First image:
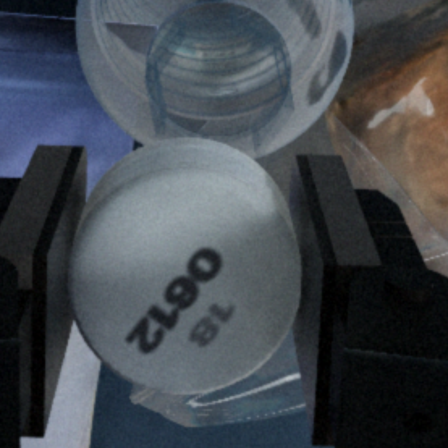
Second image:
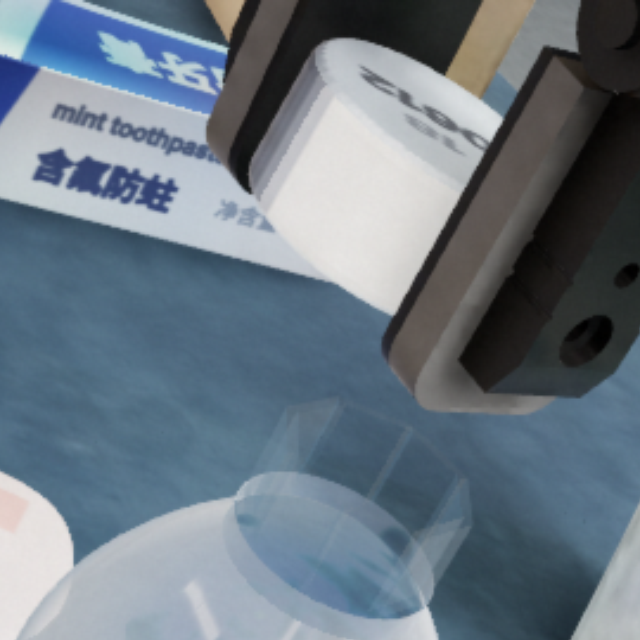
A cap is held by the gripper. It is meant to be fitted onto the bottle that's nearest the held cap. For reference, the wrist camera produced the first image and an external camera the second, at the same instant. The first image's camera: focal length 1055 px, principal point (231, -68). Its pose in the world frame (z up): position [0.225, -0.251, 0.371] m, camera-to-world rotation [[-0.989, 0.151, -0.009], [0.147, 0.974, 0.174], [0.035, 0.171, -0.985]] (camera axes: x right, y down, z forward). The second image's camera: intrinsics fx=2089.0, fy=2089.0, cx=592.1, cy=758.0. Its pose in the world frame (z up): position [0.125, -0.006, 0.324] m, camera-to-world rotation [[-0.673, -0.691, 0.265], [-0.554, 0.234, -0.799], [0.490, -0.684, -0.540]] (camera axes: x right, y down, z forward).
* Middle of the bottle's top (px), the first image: (220, 95)
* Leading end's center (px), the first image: (186, 238)
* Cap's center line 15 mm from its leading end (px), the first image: (184, 282)
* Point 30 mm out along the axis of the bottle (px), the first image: (225, 166)
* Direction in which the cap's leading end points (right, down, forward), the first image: [-0.03, -0.08, 1.00]
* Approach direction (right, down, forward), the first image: [-0.04, -0.17, 0.98]
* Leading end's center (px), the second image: (372, 249)
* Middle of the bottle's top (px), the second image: (381, 465)
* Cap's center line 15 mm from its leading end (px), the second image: (444, 131)
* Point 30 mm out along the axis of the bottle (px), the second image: (501, 255)
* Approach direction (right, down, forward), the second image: [-0.49, 0.68, 0.54]
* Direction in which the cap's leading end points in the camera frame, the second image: [-0.54, 0.69, 0.47]
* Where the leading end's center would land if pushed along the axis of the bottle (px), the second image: (273, 435)
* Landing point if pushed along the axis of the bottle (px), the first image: (187, 168)

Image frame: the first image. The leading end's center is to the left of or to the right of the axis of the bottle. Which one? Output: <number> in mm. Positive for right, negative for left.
-6

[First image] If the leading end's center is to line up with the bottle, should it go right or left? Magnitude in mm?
Right, 6 mm

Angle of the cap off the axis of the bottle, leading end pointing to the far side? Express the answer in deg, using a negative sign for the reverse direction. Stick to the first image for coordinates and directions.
5

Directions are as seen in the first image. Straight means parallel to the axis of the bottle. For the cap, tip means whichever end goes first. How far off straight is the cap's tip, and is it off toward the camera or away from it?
5°, away from the camera

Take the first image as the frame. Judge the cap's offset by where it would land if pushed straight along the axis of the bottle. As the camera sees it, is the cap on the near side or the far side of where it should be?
the far side

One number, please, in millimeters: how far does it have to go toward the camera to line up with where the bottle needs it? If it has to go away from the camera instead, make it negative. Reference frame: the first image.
+12 mm

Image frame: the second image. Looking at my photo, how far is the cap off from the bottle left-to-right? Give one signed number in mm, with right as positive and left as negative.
-12 mm
